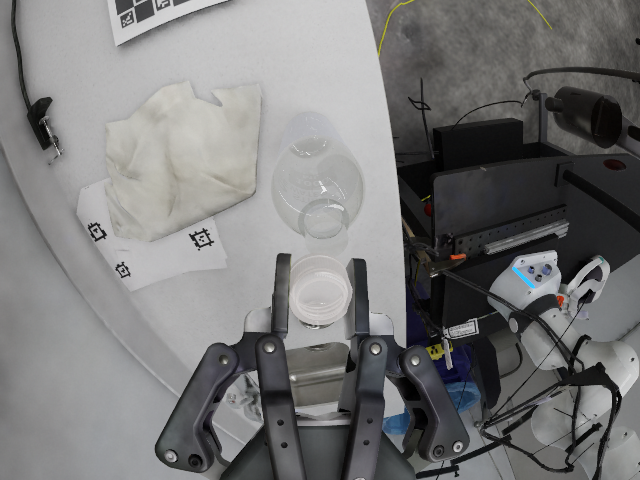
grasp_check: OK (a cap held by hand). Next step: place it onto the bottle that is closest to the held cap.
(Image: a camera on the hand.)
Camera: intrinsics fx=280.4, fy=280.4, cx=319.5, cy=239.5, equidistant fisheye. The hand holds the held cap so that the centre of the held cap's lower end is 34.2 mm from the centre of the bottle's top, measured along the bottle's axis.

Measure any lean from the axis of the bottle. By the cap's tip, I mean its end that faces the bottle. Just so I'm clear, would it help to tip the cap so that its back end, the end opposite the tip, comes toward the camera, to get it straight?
No

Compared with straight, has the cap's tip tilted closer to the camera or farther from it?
Farther from the camera.

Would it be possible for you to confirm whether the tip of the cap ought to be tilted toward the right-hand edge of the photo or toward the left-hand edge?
It ought to be tilted toward the right-hand edge.

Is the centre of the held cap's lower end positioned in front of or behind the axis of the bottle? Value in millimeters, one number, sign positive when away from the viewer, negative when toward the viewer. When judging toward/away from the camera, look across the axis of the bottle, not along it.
12.8

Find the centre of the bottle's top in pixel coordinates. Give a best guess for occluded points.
x=324, y=223

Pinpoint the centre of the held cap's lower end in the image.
x=317, y=279

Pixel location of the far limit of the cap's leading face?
x=321, y=304

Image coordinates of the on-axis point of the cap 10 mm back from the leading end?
x=319, y=290

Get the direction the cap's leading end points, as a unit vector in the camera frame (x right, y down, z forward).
[-0.09, -0.37, 0.92]

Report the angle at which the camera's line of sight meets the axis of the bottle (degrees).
30°

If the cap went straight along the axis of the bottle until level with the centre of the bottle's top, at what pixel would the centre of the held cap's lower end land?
x=314, y=243

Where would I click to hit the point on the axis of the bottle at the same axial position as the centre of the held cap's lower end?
x=329, y=258

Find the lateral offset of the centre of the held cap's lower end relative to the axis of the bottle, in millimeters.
14.8 mm
